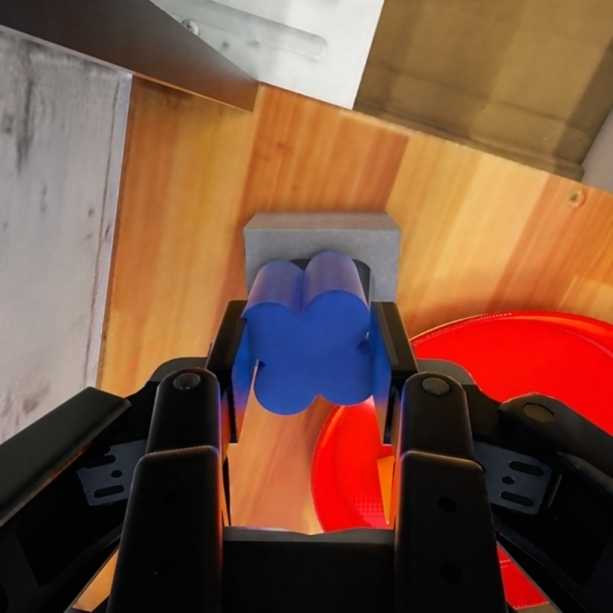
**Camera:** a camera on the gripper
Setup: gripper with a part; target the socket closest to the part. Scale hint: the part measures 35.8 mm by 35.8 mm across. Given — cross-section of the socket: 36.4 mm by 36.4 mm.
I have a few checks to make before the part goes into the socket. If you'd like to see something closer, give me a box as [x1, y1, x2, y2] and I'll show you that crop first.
[190, 180, 440, 430]
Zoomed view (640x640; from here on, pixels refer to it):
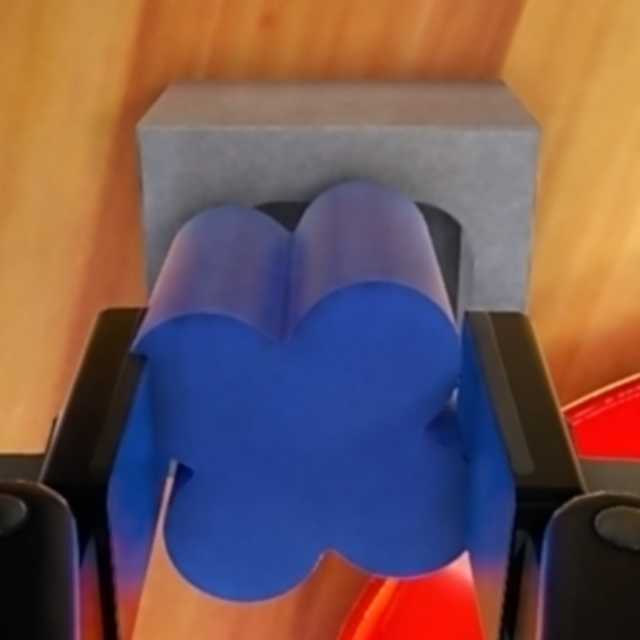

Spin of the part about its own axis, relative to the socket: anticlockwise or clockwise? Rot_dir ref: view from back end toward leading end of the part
anticlockwise

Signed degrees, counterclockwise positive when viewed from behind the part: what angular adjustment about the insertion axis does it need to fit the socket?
-11.0

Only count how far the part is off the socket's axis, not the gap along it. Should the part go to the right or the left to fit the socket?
It should go to the right.

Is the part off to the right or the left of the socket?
It's off to the left.
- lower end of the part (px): (310, 315)

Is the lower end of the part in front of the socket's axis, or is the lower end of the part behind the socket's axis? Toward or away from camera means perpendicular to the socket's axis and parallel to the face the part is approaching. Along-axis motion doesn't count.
in front

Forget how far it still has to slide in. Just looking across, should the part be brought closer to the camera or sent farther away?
farther away
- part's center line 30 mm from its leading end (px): (307, 414)

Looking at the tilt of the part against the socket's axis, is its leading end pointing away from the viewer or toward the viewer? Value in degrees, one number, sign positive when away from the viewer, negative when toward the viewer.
-0.5
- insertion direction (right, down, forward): [0.03, -0.37, 0.93]
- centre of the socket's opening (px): (343, 324)

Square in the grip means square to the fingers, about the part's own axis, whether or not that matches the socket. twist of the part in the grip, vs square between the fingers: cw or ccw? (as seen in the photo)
ccw

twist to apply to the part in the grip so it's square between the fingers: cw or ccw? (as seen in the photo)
cw
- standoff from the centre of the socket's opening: 4.6 mm
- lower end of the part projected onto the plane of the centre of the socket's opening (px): (311, 304)
